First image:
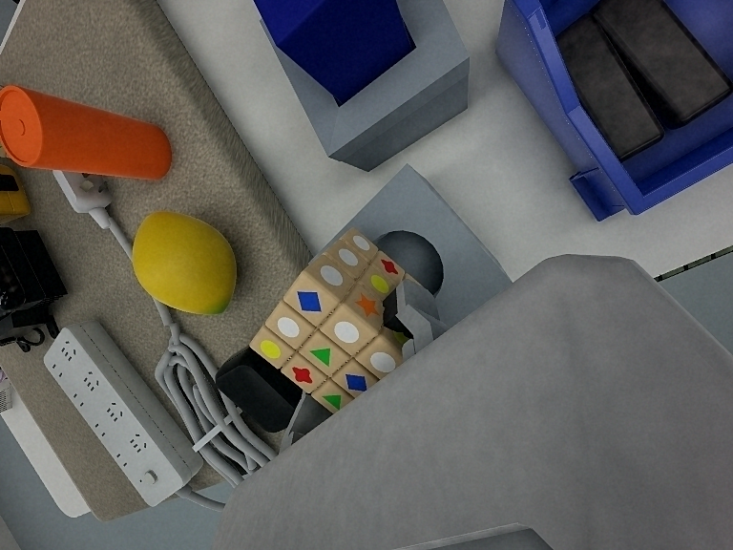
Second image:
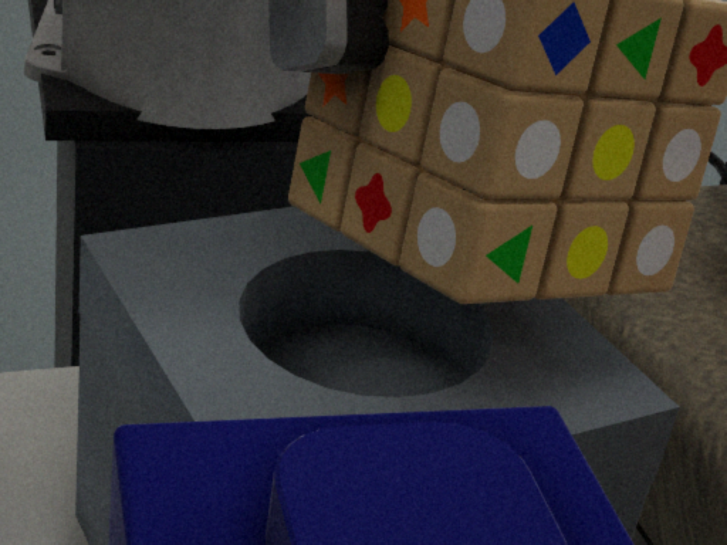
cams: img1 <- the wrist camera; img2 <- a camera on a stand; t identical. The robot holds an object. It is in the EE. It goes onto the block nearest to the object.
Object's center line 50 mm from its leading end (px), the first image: (329, 344)
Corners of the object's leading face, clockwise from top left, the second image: (283, 204), (488, 204), (673, 294), (459, 308)
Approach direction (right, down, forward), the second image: [-0.14, 0.84, 0.52]
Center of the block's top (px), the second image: (367, 317)
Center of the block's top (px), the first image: (400, 273)
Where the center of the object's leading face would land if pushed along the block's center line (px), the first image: (372, 284)
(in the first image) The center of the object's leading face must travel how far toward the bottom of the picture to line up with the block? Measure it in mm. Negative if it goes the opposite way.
-8.7
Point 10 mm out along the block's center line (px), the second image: (373, 276)
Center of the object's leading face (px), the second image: (475, 248)
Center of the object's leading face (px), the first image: (363, 291)
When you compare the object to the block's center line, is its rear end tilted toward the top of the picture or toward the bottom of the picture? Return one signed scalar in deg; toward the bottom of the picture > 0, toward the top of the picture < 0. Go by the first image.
14.4
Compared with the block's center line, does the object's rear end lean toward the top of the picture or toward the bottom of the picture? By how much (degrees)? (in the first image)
Down, 14.4°
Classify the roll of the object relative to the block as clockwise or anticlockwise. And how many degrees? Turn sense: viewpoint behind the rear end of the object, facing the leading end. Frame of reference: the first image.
Anticlockwise, 5.8°
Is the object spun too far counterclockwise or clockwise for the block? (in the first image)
Counterclockwise
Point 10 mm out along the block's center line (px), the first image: (396, 276)
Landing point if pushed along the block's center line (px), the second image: (460, 318)
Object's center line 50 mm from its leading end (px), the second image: (533, 1)
